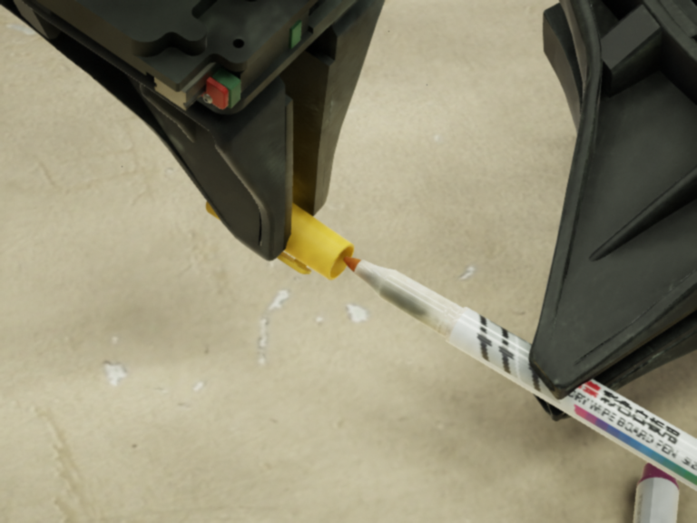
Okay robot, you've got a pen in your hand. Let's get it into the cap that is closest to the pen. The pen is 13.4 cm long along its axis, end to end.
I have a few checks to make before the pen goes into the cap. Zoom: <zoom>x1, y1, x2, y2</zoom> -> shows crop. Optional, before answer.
<zoom>300, 210, 440, 350</zoom>
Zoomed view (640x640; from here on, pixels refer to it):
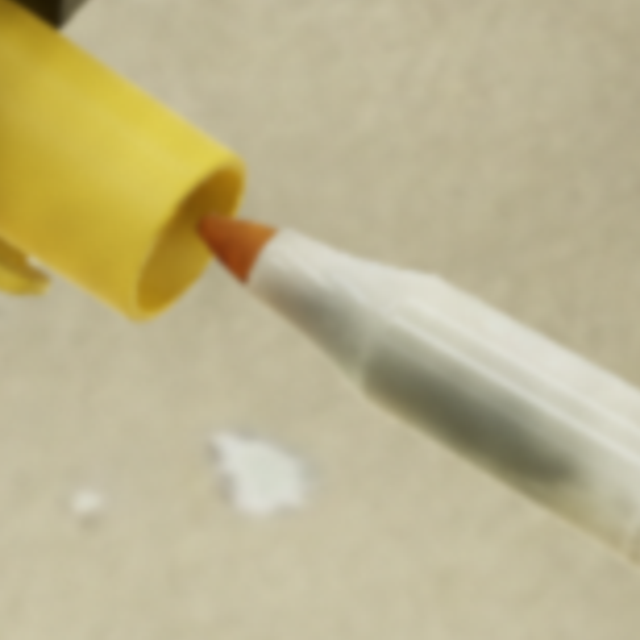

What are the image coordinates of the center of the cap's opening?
(188, 240)

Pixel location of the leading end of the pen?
(200, 222)

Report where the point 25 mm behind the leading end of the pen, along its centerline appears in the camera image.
(579, 444)

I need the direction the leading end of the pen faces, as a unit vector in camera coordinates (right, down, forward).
[-0.82, -0.48, 0.31]

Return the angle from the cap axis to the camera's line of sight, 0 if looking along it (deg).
72°

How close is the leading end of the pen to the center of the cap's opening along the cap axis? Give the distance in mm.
0 mm

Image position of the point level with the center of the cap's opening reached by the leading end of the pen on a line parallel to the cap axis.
(194, 218)

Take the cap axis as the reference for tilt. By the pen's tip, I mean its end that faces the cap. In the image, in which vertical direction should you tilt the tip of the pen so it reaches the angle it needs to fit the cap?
Up

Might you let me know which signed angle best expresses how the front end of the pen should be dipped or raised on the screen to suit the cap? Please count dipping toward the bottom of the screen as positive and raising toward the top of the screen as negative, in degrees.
-3°

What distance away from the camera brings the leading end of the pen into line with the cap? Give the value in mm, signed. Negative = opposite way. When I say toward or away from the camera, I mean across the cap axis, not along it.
1

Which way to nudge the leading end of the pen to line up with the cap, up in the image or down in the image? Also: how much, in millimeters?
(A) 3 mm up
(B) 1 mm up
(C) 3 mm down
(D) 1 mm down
D

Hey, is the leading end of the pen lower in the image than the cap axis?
no

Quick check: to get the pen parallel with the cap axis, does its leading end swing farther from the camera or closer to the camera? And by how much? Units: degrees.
0°
